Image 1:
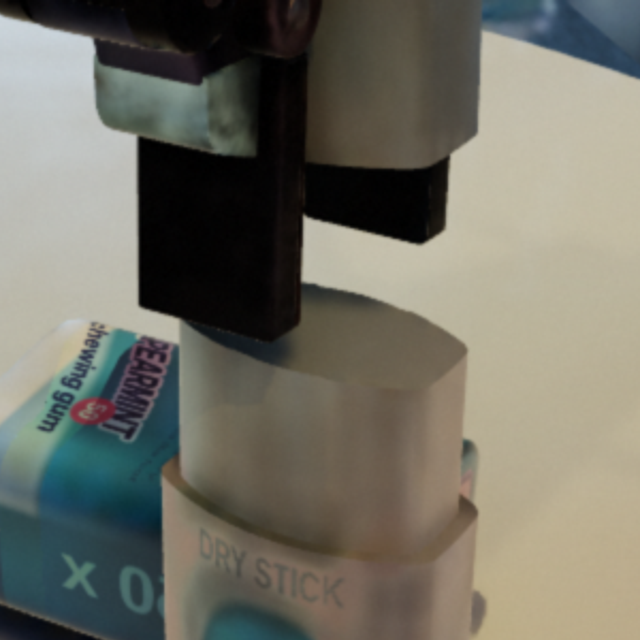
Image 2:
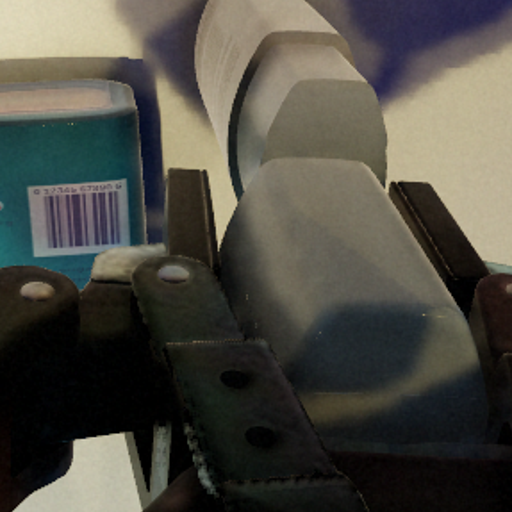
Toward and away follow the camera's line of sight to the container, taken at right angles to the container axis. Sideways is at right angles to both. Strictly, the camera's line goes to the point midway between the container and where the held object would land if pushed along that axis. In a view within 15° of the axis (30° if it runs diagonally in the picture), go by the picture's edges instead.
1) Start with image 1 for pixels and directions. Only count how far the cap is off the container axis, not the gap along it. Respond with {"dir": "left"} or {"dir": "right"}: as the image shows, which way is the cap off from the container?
{"dir": "left"}
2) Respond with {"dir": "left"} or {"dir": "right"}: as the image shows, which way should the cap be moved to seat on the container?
{"dir": "right"}
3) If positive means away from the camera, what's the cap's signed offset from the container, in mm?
+11 mm
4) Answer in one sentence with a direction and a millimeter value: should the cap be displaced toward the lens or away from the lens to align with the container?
It should be displaced 11 mm toward the lens.
